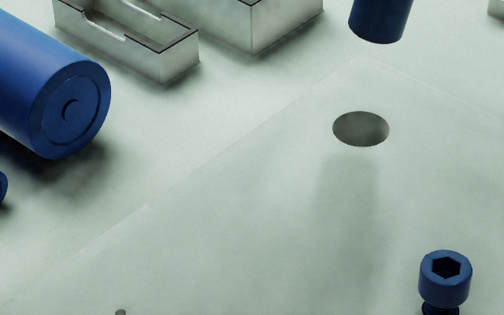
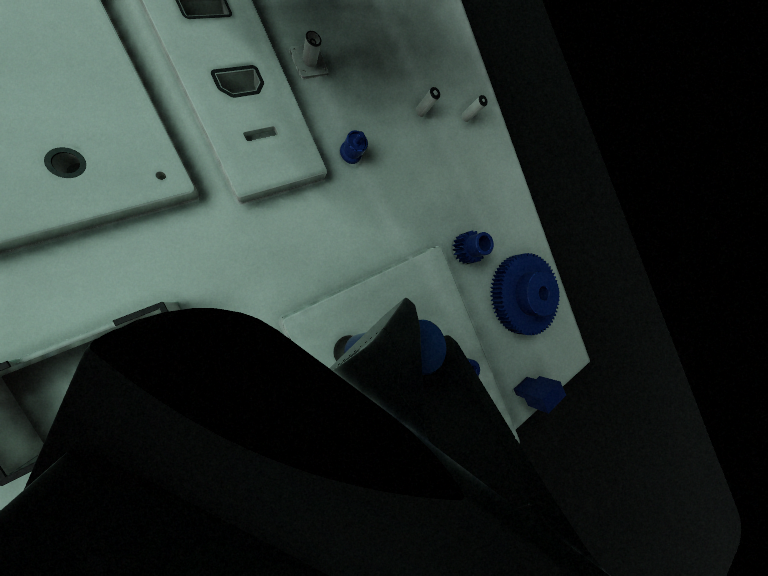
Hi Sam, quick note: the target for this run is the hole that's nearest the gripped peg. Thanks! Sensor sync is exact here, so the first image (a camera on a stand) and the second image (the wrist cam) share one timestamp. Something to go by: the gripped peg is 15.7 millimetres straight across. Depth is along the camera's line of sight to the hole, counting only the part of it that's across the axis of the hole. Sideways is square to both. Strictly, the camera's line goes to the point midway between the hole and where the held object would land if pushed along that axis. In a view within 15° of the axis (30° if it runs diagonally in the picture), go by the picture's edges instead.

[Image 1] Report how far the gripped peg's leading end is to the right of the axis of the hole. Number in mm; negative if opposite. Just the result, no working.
2

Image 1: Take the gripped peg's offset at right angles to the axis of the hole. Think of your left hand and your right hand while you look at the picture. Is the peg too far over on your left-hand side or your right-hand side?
It's too far over on the right-hand side.

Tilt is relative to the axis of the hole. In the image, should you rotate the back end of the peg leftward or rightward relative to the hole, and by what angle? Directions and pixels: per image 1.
Leftward, 11°

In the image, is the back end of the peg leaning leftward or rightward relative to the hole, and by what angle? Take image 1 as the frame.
Rightward, 11°

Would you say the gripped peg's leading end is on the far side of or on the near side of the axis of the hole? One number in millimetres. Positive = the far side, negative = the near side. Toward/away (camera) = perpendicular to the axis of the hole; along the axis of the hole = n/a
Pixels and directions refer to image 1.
5

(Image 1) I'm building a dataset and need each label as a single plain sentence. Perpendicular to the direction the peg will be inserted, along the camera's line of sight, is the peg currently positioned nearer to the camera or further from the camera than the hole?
It is positioned further from the camera.
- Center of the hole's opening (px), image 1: [361, 128]
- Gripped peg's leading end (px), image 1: [374, 29]
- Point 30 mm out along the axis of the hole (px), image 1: [366, 43]
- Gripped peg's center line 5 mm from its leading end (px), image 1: [379, 14]
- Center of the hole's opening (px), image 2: [349, 351]
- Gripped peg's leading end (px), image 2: [360, 352]
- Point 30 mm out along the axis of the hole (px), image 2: [367, 361]
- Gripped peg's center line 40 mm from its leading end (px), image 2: [409, 347]
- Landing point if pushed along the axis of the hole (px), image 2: [342, 343]
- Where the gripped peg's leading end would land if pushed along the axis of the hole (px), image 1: [368, 117]
